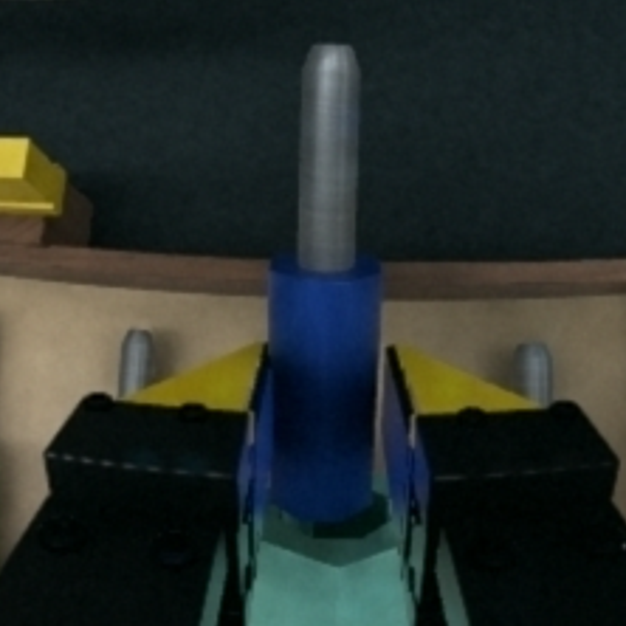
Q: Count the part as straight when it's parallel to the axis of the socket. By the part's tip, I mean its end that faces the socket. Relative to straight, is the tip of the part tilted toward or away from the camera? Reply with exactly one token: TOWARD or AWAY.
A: AWAY
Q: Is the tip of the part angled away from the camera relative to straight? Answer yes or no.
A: yes
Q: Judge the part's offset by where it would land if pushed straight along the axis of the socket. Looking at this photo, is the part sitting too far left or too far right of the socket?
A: It's sitting too far left.
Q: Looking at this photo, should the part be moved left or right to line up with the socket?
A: It should be moved right.
